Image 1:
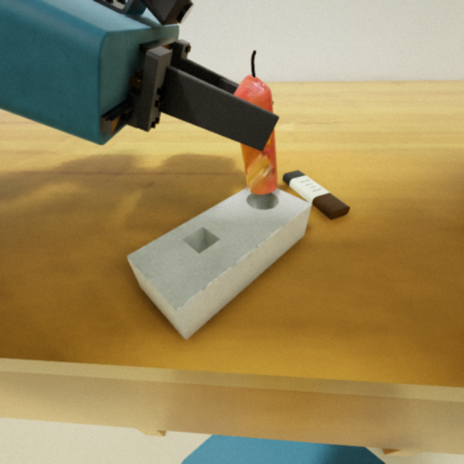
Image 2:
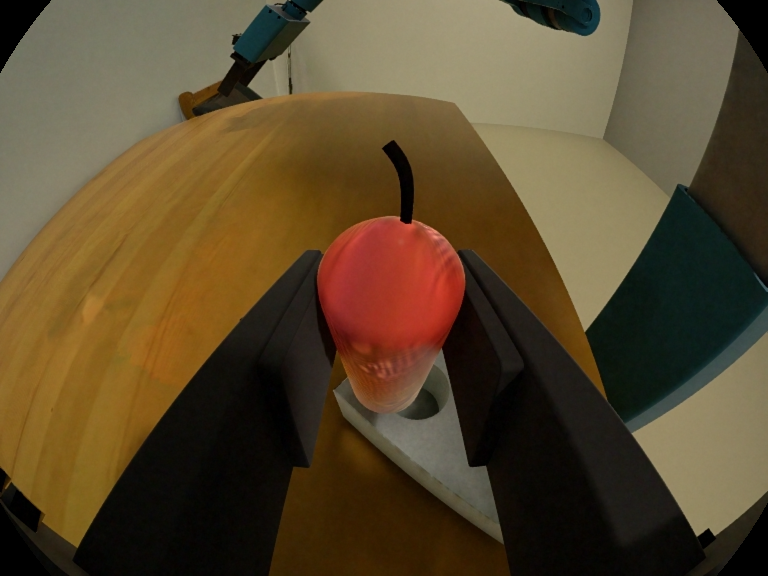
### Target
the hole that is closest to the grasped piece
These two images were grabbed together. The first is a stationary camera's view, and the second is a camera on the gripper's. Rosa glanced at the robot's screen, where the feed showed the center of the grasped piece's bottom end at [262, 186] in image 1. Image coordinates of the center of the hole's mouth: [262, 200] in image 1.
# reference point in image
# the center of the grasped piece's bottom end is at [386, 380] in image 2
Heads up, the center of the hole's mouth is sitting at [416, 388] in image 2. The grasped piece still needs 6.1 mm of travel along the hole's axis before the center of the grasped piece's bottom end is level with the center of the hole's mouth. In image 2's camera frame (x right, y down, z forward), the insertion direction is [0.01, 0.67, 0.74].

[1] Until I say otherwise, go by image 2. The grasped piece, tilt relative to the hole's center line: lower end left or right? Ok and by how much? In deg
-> Left, 1°
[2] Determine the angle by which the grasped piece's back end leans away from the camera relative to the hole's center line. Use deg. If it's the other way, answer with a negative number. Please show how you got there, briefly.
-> Lower end at [386, 380]
50 mm back along its center line: [387, 324]
If it were straight, that would be at [386, 295]
The difference has a component of 26.9 px toward the camera
At about 3.32 px/mm, that's 26.9 / 3.32 = 8.1 mm
Its back end leans asin(8.1 / 50) = 9° that way, so its lower end points away from the camera
=> -9
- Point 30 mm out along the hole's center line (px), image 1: [265, 166]
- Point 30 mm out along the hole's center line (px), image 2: [424, 350]
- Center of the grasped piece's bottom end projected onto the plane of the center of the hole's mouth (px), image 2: [386, 387]
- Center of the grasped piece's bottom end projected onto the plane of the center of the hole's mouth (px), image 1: [262, 192]
